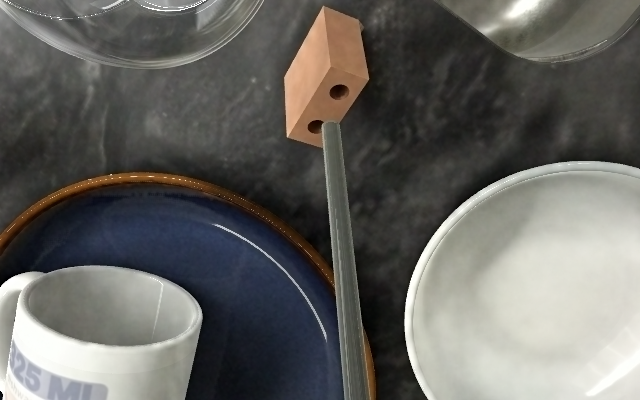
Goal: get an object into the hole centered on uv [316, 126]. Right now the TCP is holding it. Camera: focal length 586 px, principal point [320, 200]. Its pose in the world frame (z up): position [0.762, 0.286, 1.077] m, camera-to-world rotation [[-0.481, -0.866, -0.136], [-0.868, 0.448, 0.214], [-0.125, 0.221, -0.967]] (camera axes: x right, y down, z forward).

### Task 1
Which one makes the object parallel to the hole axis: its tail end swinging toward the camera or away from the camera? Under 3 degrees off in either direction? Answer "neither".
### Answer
neither
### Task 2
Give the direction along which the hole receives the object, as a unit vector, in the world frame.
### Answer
[0.62, -0.16, -0.77]
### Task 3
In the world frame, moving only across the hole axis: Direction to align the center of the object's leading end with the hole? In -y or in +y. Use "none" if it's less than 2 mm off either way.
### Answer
+y
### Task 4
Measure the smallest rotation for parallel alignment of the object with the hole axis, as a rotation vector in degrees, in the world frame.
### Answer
[0, 0, 0]
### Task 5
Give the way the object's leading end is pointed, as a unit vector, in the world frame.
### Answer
[0.62, -0.16, -0.77]
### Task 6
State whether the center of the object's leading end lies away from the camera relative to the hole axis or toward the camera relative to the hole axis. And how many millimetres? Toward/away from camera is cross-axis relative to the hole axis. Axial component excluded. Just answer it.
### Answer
toward, 8 mm
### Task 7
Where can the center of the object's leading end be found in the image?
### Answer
[330, 126]
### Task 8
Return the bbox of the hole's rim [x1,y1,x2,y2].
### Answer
[307, 120, 326, 133]
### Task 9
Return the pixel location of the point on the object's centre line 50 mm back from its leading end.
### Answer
[341, 240]
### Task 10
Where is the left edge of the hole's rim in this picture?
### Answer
[307, 127]
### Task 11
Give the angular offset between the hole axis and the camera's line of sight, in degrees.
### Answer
43.9 degrees
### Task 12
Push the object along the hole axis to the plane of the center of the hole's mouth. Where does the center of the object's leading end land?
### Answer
[328, 110]
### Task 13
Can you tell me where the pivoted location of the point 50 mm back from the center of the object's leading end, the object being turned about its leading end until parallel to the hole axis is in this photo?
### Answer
[343, 239]
